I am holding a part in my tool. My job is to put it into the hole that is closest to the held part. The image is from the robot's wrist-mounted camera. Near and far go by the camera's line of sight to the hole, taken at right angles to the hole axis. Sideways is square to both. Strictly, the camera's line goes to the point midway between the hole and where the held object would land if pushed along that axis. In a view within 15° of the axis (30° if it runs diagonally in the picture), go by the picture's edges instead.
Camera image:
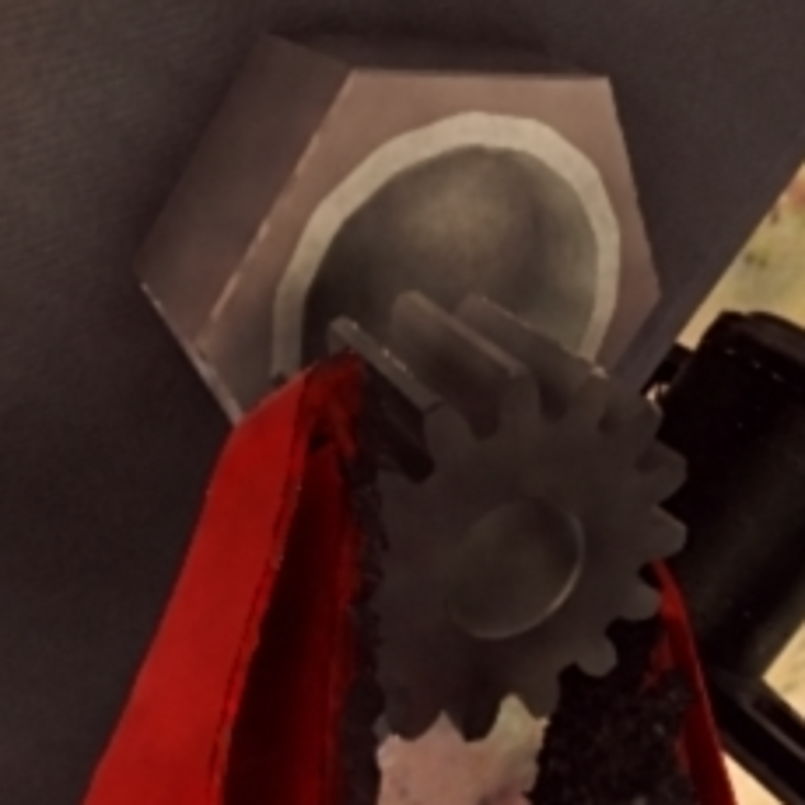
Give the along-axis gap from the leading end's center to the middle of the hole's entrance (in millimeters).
9.9
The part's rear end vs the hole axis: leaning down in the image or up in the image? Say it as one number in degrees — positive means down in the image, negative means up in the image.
0
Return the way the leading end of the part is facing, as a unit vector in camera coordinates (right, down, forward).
[-0.41, -0.39, 0.83]
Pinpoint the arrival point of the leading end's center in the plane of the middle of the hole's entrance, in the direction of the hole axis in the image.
[373, 423]
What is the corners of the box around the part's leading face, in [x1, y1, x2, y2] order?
[238, 290, 563, 613]
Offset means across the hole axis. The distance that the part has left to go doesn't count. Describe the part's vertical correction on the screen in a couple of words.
Move it up
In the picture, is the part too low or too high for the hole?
It's too low in the picture.
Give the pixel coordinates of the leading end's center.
[411, 460]
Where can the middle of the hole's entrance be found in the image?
[459, 318]
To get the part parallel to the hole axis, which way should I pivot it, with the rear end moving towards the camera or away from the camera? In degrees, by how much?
7° away
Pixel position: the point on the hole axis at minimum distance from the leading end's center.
[502, 349]
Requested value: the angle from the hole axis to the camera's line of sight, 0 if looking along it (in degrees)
39
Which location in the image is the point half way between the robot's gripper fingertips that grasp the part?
[463, 469]
